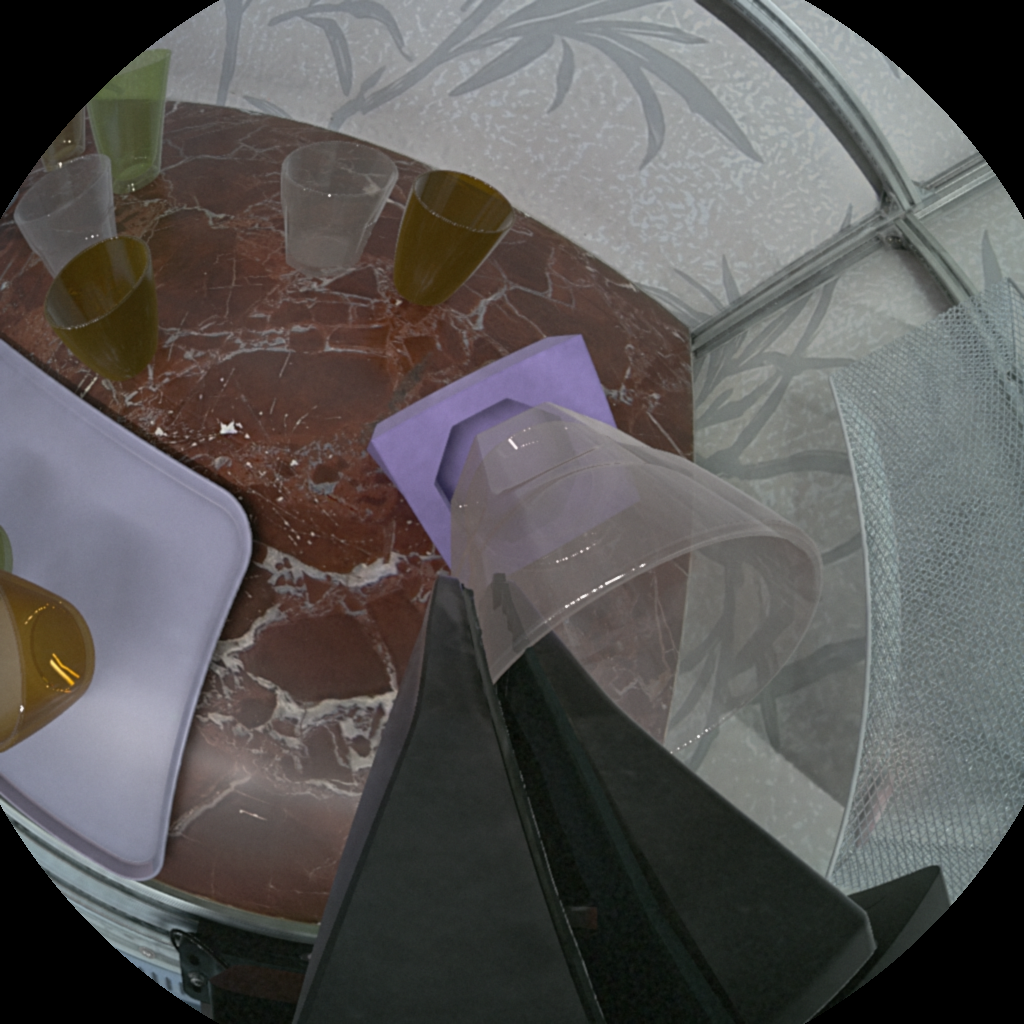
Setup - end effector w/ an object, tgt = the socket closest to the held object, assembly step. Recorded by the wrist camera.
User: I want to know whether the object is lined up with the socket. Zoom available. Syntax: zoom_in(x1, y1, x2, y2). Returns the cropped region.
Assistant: zoom_in(250, 240, 750, 740)
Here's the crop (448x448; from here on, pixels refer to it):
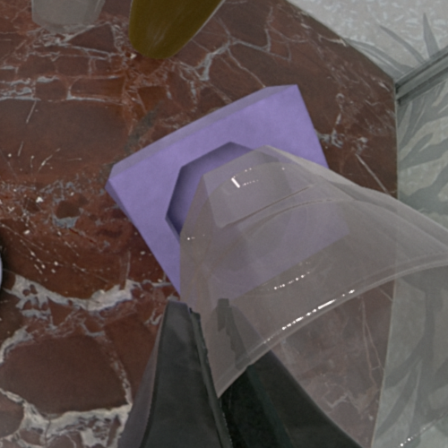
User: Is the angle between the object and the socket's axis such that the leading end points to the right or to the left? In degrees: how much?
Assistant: 2° right
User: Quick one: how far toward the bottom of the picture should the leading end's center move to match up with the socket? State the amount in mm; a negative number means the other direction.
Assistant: 10.5
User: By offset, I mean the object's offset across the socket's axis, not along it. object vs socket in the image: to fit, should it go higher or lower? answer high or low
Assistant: low
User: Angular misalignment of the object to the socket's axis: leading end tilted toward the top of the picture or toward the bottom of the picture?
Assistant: up
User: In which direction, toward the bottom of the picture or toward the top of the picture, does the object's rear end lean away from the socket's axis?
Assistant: down
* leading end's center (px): (261, 223)
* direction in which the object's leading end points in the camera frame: [-0.23, -0.51, 0.83]
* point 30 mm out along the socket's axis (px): (249, 227)
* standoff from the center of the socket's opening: 54.9 mm
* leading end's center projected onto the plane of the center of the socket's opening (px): (228, 191)
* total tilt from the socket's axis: 9°
